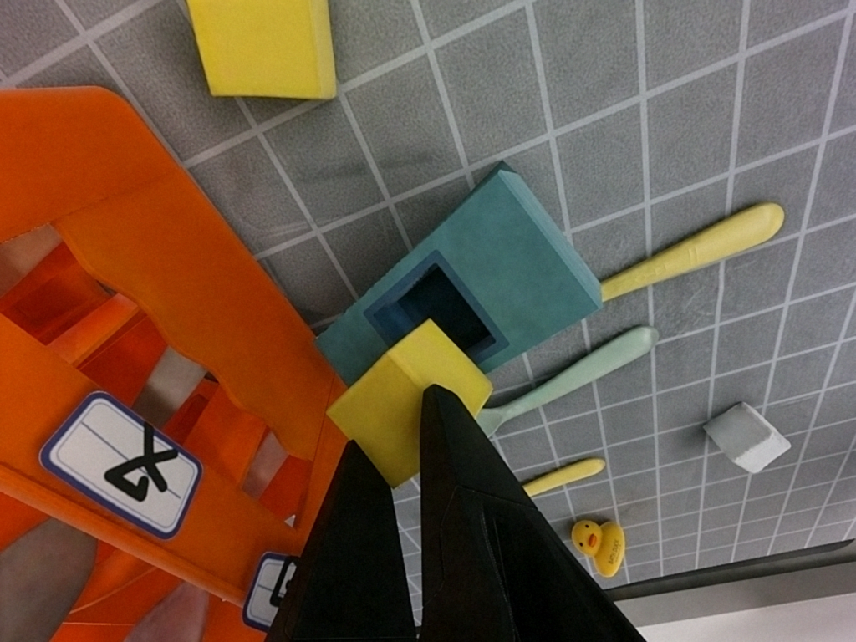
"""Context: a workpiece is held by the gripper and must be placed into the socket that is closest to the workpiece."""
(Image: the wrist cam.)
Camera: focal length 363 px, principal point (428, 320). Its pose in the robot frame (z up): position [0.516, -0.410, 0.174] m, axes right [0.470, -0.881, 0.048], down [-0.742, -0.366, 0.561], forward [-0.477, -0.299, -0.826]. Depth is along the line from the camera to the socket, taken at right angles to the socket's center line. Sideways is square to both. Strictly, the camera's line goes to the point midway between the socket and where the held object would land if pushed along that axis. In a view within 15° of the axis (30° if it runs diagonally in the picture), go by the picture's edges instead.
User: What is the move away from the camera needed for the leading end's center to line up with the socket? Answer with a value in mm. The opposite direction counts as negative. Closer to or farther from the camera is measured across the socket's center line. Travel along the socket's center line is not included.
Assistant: -12.7

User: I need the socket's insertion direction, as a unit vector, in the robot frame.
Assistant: [0.00, -0.49, -0.87]

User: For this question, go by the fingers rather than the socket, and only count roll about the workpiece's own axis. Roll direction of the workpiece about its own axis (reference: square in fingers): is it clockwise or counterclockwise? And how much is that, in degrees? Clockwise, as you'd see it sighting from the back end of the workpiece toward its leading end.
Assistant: counterclockwise, 4.3°

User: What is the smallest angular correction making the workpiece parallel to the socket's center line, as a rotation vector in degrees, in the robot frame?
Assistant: [-1, 0, 0]

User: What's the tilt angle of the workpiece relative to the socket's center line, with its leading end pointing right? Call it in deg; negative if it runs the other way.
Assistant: -1.0

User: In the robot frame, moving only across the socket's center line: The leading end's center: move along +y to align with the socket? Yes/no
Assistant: yes

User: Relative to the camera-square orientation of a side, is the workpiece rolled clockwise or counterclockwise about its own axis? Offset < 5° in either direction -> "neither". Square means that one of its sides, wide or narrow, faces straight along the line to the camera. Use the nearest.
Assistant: clockwise

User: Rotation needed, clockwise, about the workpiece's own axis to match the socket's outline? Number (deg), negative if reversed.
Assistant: 6.1

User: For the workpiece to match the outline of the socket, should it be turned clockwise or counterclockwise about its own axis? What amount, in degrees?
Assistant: clockwise, 6.1°

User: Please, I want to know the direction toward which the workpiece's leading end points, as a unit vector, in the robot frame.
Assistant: [-0.01, -0.47, -0.88]
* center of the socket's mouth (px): (430, 327)
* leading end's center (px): (431, 376)
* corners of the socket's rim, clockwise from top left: (372, 315), (436, 261), (497, 341), (426, 385)
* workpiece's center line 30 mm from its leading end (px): (397, 420)
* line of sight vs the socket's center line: 30.1°
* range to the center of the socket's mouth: 13.8 cm
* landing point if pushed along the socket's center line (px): (436, 371)
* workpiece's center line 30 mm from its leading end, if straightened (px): (395, 419)
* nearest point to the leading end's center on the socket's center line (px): (426, 331)
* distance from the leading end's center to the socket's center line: 18.4 mm
